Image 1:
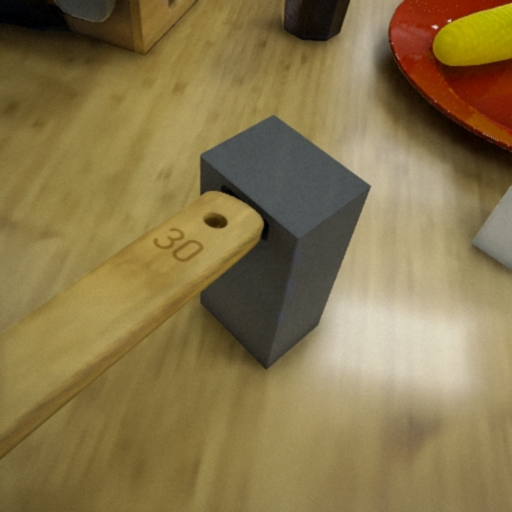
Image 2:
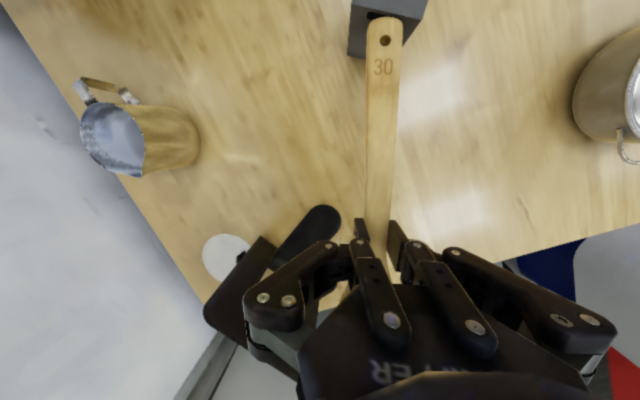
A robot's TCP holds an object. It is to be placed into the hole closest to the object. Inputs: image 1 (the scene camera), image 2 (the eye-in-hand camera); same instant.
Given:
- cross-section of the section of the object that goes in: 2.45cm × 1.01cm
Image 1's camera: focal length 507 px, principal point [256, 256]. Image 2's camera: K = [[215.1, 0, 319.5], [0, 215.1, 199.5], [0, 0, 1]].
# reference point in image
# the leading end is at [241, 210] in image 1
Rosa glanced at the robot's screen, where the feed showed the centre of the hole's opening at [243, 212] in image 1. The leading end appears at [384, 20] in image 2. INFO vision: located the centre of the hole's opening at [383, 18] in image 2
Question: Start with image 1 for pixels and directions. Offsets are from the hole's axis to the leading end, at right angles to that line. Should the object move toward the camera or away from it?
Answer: away
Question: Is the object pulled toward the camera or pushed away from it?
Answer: pulled
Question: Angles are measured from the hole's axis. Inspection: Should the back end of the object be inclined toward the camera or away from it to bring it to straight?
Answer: The back end should be inclined 17° away from the camera.
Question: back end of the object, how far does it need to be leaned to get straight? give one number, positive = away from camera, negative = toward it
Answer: +17°
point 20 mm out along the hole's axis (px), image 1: [201, 240]
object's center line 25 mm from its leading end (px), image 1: [198, 243]
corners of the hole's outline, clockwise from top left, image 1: [221, 182], [269, 223], [266, 243], [220, 202]
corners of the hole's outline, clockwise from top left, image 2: [367, 10], [402, 18], [398, 26], [366, 18]
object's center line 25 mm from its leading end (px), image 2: [383, 56]
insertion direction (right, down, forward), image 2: [0.22, -0.93, -0.30]
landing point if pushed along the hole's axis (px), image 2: [385, 16]
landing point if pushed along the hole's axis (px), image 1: [246, 206]
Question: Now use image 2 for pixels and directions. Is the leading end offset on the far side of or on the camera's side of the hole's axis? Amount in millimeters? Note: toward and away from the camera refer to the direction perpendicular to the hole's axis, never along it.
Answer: 4 mm to the camera's side
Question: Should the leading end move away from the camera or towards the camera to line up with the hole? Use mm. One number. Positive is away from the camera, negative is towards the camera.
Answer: 4
